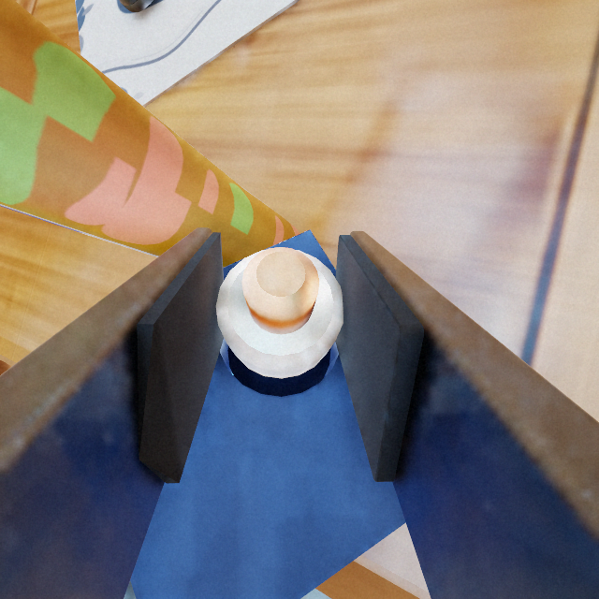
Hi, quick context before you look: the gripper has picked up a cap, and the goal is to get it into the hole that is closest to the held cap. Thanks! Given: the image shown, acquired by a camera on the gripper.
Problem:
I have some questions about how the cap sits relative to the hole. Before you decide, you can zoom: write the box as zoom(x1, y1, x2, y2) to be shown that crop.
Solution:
zoom(170, 240, 420, 490)
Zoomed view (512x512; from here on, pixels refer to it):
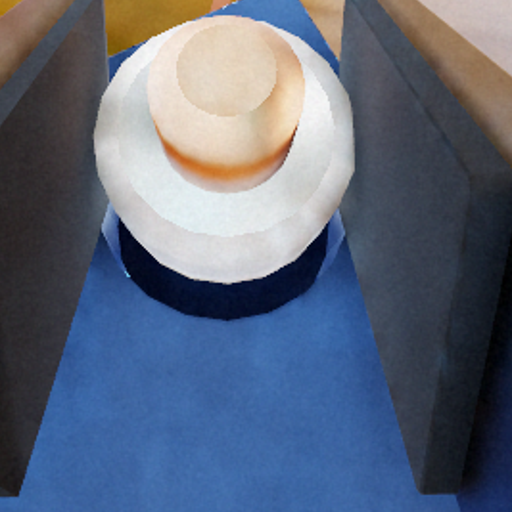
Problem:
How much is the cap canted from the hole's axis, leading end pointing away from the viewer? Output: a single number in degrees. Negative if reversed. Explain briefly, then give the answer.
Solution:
If it were straight, the cap would be seen about 18° from end-on
It's seen about 15° from end-on
Its rear end leans 18 - 15 = 3° toward the viewer, so its leading end points away from the viewer
Final answer: 3
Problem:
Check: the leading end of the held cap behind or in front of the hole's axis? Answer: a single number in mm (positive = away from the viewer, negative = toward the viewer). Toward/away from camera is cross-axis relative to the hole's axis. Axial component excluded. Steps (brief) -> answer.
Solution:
Leading end at [226, 171], hole at [226, 190]
Gap along the axis ≈ 3.9 mm
Pushed straight in, it lands at [226, 179]
Its miss has a component of 10.7 px away from the viewer
Scale that way ≈ 6.58 px/mm
Offset = 10.7 / 6.58 = 1.6 mm
Final answer: 1.6
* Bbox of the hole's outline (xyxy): [99, 77, 349, 318]
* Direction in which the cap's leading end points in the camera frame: [-0.05, 0.33, 0.94]
